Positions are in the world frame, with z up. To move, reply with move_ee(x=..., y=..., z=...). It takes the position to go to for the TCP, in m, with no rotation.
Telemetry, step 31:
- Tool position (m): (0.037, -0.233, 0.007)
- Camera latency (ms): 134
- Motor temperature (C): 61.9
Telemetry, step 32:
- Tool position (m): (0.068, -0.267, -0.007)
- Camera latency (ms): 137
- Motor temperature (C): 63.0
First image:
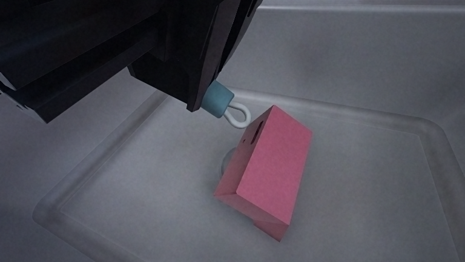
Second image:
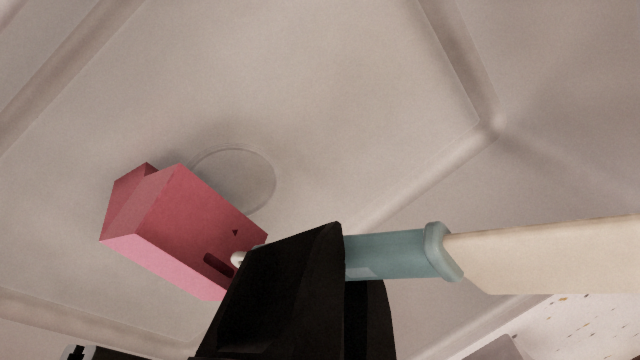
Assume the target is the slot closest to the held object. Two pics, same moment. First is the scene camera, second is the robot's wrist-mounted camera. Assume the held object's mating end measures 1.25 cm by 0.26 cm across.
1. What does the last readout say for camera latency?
137 ms
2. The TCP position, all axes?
(0.068, -0.267, -0.007)
